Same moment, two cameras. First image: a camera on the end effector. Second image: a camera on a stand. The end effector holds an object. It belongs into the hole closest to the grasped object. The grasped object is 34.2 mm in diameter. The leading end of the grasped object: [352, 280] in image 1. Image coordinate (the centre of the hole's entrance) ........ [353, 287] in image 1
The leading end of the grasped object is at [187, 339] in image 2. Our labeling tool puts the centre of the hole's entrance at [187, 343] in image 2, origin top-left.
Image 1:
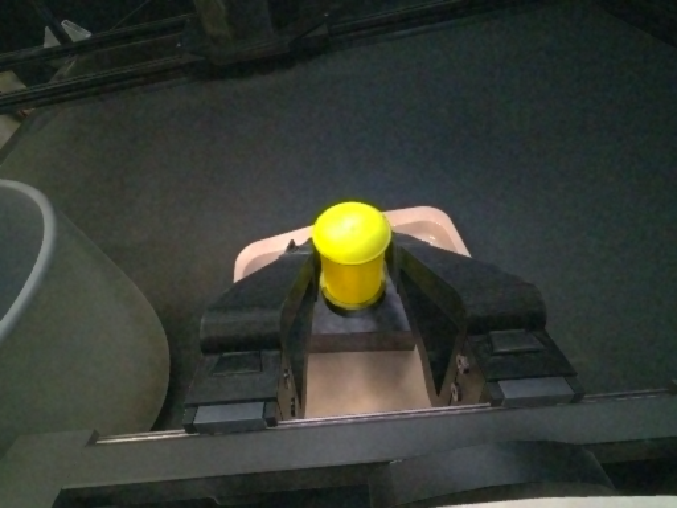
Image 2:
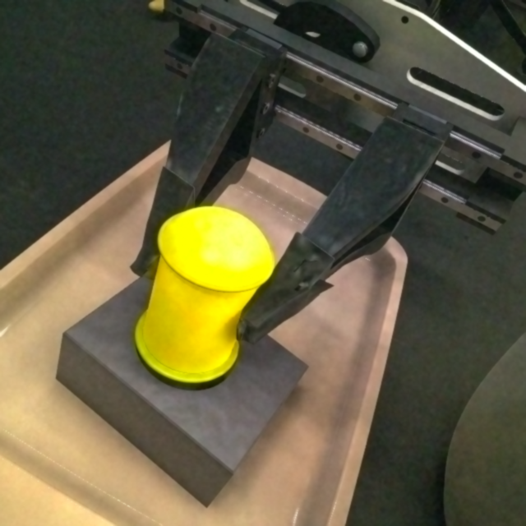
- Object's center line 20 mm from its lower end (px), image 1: [352, 259]
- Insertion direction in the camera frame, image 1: [0.13, 0.58, 0.80]
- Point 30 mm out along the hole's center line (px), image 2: [213, 287]
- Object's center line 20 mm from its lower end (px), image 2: [201, 298]
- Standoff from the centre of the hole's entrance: 0.4 cm
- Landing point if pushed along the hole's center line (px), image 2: [184, 347]
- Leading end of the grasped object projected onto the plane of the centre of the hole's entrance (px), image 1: [353, 284]

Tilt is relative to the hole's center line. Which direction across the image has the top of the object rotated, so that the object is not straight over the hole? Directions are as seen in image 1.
Right

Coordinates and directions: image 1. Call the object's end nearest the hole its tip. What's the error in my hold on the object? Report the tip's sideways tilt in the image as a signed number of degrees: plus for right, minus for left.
-4.3°

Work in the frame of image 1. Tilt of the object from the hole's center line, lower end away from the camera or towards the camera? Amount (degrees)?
1.9 deg away

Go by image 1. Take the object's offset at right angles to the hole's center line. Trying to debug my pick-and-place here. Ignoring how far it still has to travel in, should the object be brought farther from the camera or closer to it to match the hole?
Closer

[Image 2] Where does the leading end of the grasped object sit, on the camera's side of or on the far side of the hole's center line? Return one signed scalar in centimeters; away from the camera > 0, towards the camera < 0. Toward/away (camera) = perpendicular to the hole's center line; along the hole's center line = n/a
-0.2

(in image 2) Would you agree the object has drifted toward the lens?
Yes

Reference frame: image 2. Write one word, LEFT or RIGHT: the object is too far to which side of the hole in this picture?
LEFT
